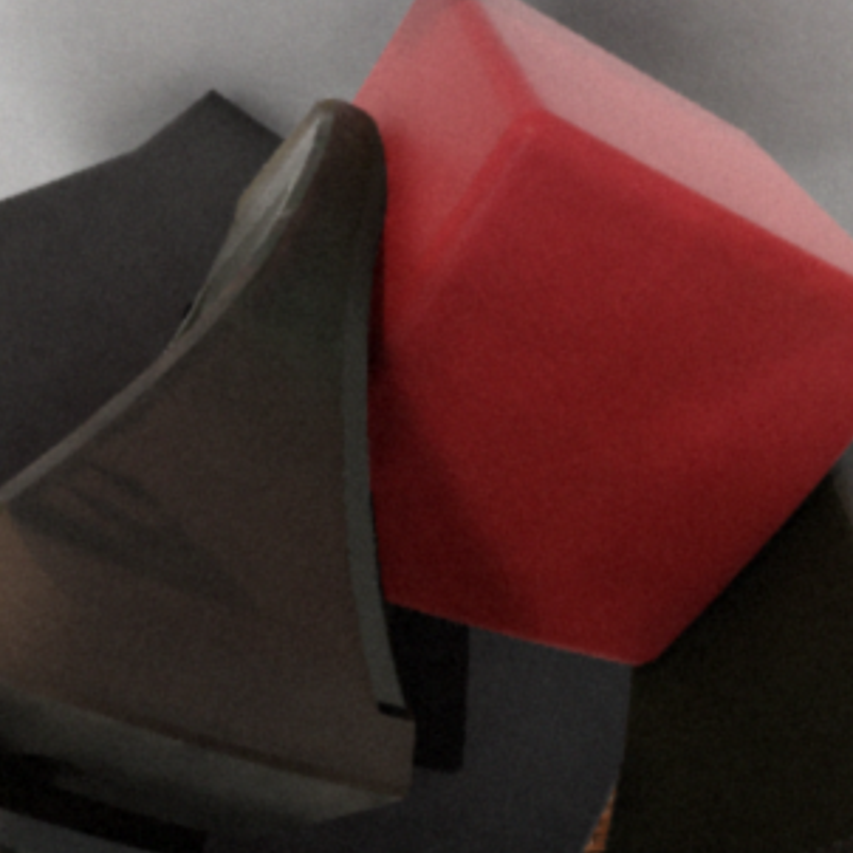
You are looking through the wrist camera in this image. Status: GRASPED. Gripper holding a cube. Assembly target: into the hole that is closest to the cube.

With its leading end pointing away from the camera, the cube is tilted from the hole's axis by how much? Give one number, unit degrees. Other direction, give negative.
-8
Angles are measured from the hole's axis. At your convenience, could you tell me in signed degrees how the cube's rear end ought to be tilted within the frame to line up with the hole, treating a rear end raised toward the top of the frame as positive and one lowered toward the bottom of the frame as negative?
-17°
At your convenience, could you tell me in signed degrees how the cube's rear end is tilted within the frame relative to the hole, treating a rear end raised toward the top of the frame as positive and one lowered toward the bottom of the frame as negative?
+17°
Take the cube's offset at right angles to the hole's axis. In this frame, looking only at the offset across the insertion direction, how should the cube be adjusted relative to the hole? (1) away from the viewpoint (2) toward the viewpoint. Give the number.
2
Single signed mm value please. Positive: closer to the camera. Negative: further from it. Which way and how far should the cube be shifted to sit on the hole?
2
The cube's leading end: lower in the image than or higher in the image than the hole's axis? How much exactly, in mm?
1 mm higher
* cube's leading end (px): (425, 472)
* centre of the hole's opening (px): (317, 538)
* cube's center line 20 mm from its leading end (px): (522, 349)
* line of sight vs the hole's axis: 42°
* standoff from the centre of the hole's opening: 19 mm
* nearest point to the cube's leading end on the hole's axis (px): (416, 483)
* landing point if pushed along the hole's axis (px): (326, 528)
